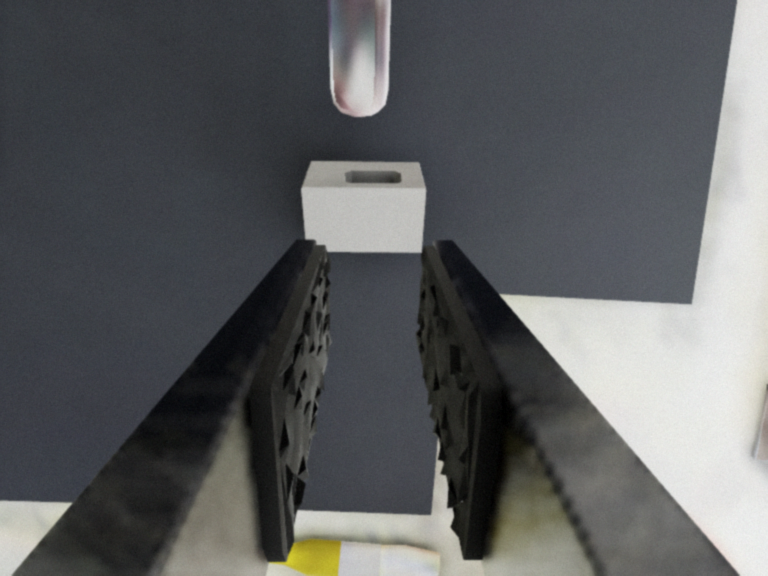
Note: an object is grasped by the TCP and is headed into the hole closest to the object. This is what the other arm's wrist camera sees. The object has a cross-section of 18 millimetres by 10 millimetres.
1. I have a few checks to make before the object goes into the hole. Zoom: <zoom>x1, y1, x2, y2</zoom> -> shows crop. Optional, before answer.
<zoom>210, 0, 520, 310</zoom>
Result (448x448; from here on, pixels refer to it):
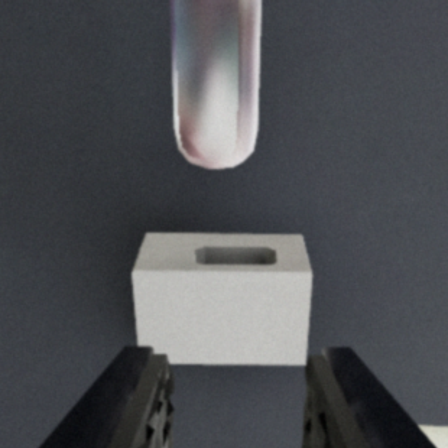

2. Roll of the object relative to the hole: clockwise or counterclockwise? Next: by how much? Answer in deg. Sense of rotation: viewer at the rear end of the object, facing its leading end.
20.3° clockwise

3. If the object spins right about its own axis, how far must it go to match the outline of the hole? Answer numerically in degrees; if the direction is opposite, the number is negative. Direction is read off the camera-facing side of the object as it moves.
20.3

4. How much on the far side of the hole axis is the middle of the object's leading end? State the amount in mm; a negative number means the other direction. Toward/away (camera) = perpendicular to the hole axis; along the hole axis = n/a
-3.2

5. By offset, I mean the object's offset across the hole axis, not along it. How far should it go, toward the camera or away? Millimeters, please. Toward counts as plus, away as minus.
-3.2 mm

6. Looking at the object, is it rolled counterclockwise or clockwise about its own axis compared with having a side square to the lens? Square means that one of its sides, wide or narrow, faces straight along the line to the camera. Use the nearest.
Clockwise

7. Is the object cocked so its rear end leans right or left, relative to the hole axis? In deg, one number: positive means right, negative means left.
0.4

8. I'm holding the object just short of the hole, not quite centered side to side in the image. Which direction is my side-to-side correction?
Rightward.

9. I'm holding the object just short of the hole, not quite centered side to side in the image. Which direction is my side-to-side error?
Leftward.

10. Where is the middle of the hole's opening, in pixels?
[235, 255]

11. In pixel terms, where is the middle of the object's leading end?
[216, 166]

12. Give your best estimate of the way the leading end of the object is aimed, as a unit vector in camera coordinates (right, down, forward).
[-0.03, 0.84, 0.54]

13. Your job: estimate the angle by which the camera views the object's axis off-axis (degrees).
78.2

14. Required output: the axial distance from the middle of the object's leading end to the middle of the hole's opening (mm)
22.8

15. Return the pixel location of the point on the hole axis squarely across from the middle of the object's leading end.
[236, 163]

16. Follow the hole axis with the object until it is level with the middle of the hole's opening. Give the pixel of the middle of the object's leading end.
[216, 259]

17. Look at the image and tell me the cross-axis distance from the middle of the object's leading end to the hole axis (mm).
5.7
